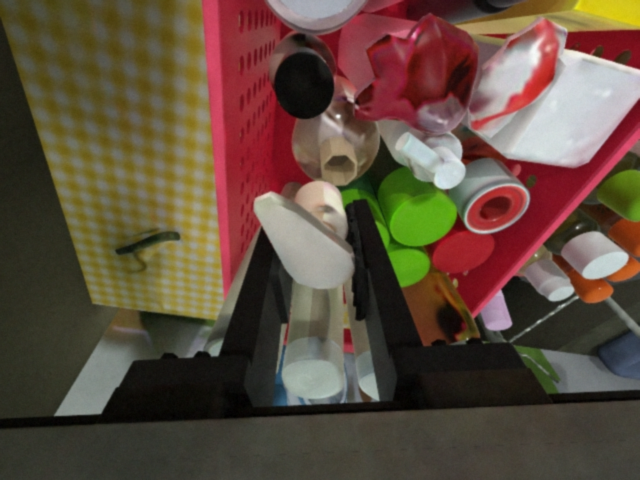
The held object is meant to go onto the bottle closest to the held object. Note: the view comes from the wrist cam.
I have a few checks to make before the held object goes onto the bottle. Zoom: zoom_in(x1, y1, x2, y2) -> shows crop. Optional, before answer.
zoom_in(220, 130, 410, 320)
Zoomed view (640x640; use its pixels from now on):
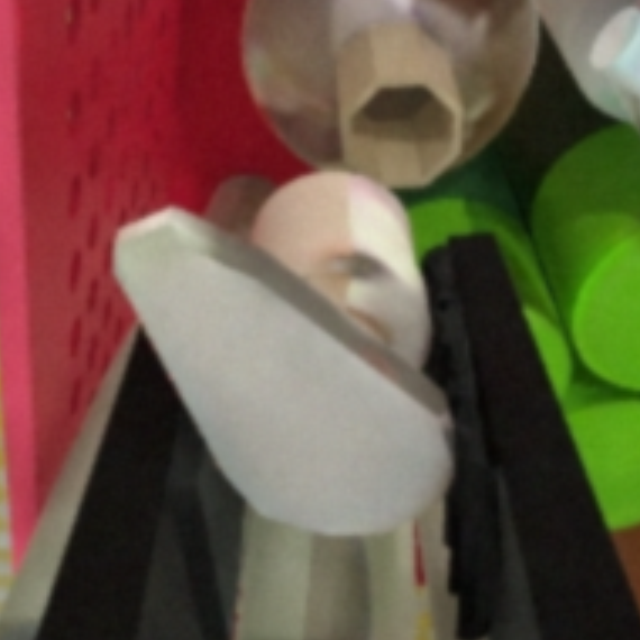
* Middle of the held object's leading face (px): [331, 242]
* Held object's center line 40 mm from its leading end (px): [344, 434]
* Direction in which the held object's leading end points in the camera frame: [-0.04, -0.66, 0.75]
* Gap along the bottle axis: 16.9 mm
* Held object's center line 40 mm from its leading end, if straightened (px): [342, 432]
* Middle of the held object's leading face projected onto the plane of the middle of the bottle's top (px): [328, 185]
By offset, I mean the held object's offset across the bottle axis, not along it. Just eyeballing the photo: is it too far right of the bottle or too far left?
It's too far left.
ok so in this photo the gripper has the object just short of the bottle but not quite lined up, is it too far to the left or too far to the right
too far to the left
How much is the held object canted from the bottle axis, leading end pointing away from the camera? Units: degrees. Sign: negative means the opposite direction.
0
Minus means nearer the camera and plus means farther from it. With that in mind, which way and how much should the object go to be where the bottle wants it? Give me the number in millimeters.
-7.4 mm
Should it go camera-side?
Yes.
